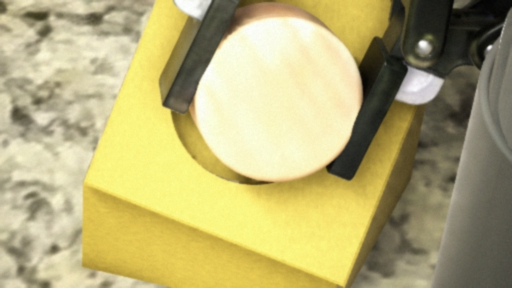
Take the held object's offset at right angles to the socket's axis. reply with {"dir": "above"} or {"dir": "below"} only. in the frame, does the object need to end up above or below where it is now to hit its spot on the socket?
{"dir": "below"}
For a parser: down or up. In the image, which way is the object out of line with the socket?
up
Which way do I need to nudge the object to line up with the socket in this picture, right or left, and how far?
Left, 3 mm
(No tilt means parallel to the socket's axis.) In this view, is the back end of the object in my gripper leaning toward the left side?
No
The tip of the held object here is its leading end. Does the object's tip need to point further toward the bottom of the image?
Yes
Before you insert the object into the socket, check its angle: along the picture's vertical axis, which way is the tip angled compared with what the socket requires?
Up
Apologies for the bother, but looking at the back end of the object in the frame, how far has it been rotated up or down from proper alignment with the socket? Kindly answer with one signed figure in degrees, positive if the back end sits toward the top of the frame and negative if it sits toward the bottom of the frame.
-12°
